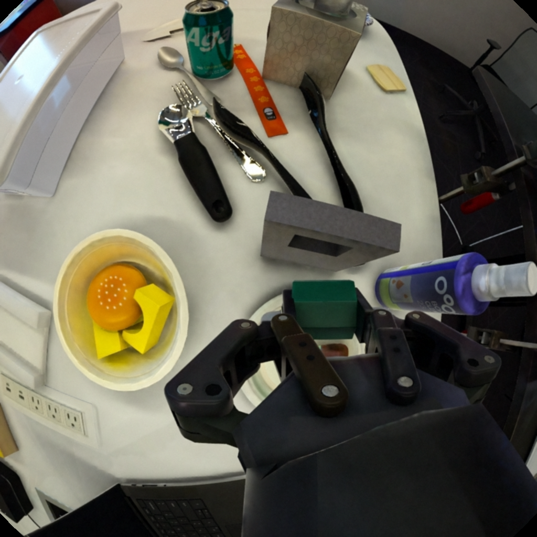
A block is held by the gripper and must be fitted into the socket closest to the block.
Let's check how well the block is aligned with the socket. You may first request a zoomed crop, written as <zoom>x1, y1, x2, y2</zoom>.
<zoom>250, 200, 420, 370</zoom>
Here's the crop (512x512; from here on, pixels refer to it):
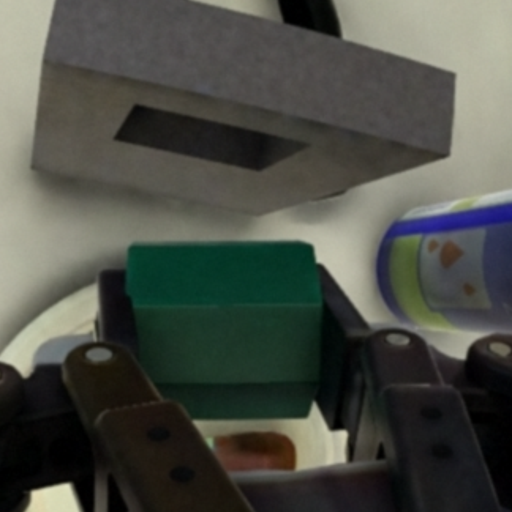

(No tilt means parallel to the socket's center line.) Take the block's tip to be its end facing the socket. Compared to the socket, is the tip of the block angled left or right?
Left.

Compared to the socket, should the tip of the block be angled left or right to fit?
Right.

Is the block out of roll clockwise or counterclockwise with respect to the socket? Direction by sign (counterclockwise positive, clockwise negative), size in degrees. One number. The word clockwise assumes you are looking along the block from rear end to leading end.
+11

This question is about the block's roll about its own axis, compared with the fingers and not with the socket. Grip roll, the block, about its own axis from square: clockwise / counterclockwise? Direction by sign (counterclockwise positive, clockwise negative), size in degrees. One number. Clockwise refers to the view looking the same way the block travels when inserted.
+7

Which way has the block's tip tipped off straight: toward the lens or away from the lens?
Toward the lens, by 9°.

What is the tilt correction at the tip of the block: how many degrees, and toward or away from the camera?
9° away from the camera

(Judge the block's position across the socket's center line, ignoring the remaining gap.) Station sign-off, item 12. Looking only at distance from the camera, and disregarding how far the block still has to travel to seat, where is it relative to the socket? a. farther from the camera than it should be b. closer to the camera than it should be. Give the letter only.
b

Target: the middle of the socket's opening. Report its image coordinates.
[204, 141]

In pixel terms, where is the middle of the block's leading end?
[219, 243]

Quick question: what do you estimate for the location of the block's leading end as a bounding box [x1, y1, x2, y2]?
[127, 239, 315, 246]

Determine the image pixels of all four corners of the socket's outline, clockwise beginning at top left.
[134, 103], [313, 144], [259, 171], [112, 139]

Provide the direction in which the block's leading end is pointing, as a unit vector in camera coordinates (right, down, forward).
[-0.01, -1.00, -0.01]

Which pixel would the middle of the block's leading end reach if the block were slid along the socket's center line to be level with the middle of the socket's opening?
[236, 136]
